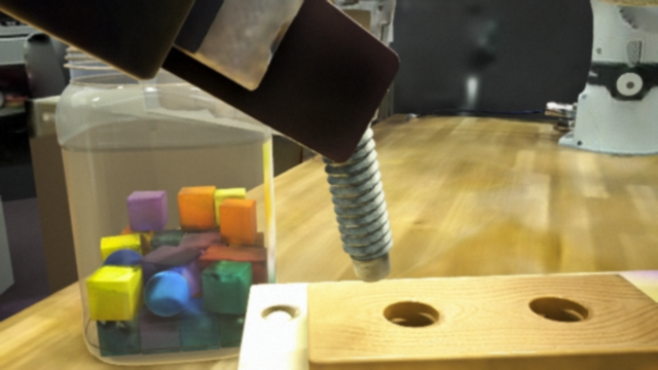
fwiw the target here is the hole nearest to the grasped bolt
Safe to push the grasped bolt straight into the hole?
No. Swing the grasped bolt's back end 9.9° to the right and 12.2° away from the viewer, pivoting on its leading end. Shift the grasped bolt 9 mm to the right and 5 mm away from the viewer. Then push it straight in.

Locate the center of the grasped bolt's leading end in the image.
[374, 272]

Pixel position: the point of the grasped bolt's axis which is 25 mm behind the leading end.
[353, 176]

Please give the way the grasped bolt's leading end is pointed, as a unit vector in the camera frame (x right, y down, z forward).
[0.20, 0.88, 0.43]

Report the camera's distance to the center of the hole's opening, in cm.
14.6 cm

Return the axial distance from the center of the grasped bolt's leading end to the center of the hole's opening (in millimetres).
12 mm

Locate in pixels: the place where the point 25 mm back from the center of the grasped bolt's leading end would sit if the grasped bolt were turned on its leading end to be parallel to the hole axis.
[374, 167]

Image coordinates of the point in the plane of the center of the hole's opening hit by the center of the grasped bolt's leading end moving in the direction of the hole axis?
[373, 321]
